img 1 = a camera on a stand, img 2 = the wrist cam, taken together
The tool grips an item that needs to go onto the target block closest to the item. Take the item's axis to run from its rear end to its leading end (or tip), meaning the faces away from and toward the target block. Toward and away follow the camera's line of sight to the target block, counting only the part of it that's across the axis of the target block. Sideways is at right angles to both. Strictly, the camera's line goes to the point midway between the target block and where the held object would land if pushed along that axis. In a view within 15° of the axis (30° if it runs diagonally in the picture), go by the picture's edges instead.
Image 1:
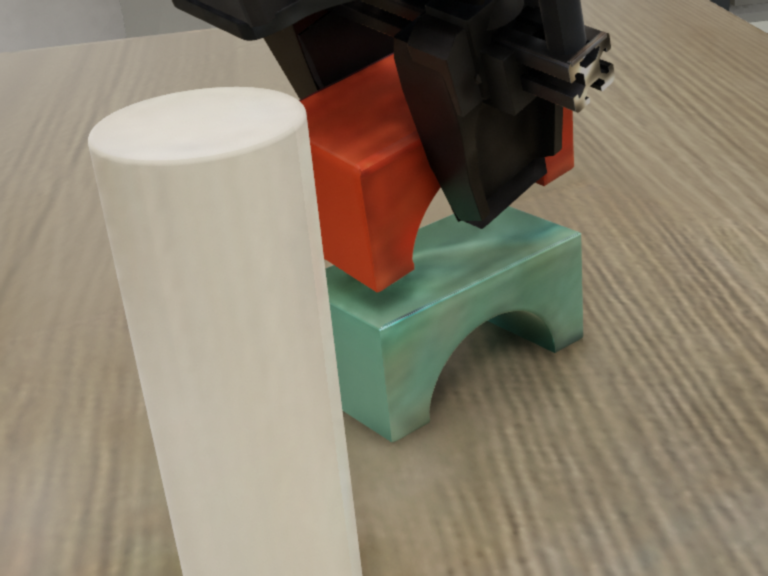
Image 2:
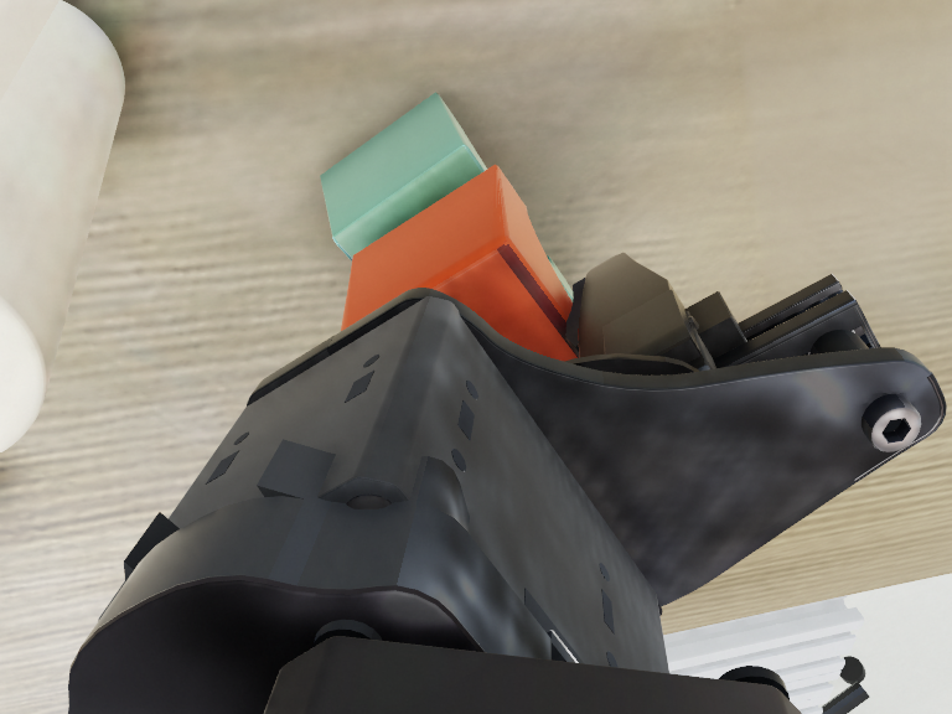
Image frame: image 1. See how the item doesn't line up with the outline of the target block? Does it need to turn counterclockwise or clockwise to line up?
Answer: clockwise
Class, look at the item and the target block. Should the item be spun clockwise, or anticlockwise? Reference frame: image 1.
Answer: clockwise
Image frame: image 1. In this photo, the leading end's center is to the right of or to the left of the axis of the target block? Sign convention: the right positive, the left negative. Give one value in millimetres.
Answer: -1.2
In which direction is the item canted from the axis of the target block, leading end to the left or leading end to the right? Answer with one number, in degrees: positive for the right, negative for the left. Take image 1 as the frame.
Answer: +1
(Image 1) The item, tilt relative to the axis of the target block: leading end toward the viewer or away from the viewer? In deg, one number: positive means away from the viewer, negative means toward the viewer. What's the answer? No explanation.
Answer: +11
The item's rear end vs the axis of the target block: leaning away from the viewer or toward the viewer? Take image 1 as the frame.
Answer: toward
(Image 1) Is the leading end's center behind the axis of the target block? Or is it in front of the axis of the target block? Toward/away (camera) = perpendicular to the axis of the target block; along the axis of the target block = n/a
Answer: behind
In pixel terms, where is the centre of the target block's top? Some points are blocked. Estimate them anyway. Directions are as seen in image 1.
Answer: (441, 255)
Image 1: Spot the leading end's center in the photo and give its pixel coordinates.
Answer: (431, 200)
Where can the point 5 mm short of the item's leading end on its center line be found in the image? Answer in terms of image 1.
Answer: (430, 181)
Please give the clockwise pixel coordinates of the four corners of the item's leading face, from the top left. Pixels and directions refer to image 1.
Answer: (282, 234), (476, 123), (575, 167), (377, 294)
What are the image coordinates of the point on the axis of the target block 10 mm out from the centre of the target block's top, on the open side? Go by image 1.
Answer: (438, 214)
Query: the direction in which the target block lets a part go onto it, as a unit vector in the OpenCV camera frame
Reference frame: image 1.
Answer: [0.08, 0.88, 0.46]
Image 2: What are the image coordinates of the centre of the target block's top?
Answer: (481, 298)
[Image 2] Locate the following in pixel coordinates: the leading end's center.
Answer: (513, 326)
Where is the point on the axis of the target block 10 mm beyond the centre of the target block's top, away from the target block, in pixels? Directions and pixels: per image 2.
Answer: (493, 325)
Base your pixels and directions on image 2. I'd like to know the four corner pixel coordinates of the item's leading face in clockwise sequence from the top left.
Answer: (351, 255), (495, 161), (654, 389), (526, 456)
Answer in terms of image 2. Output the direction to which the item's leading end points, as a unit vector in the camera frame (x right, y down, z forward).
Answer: [-0.04, -0.57, 0.82]
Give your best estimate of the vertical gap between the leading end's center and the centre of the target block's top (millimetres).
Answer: 12.1 mm
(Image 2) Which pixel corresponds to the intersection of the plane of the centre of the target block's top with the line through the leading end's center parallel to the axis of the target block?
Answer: (497, 293)
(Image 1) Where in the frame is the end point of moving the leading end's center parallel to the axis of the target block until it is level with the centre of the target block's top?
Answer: (435, 249)
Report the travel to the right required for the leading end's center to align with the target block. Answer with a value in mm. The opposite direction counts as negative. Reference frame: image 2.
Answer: -3.4
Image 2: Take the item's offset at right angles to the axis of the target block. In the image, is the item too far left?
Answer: No
